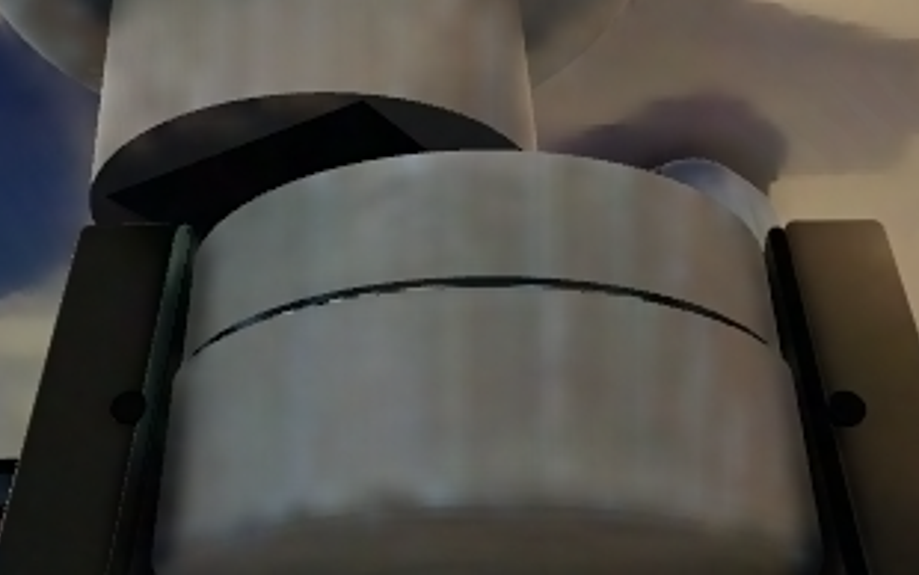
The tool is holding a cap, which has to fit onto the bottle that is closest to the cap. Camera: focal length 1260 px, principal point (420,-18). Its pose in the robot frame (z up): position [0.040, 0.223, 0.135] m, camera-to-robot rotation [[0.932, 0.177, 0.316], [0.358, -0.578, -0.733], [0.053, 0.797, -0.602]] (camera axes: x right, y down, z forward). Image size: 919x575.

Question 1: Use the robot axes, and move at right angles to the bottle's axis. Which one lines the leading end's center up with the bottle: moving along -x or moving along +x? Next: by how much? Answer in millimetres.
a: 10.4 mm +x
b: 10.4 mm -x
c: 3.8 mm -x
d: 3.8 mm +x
b

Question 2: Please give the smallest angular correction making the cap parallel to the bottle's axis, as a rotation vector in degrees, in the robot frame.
[-1, 3, 0]

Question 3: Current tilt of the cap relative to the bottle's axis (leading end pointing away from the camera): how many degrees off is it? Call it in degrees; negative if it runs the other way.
1

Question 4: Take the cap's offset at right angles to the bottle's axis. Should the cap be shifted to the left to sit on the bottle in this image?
Yes

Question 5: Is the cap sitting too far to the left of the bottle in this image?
No

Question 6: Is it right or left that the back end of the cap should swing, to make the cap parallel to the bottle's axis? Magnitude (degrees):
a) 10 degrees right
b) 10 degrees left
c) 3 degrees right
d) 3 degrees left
c

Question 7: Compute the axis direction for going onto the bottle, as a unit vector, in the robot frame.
[0.00, 0.00, -1.00]

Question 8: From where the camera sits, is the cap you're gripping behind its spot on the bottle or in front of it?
Behind
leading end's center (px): (476,292)
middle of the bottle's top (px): (319,211)
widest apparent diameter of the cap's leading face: 572 px
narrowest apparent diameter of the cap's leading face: 241 px
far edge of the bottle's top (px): (332,302)
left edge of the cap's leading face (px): (194,292)
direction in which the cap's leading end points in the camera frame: [0.00, -0.79, 0.61]
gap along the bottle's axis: 5.9 mm
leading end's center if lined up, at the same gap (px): (319,291)
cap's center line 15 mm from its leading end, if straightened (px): (496,526)
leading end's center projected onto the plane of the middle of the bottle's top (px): (469,214)
